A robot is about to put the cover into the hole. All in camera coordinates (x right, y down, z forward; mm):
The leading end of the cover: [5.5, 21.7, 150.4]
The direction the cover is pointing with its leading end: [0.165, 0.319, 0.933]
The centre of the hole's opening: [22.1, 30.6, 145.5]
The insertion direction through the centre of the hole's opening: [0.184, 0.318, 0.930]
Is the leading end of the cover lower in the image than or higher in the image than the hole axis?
Higher
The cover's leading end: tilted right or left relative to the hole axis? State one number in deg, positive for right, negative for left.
-1
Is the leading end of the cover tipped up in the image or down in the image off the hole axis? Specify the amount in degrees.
0°
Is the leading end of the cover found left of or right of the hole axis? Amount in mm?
Left, 16.7 mm
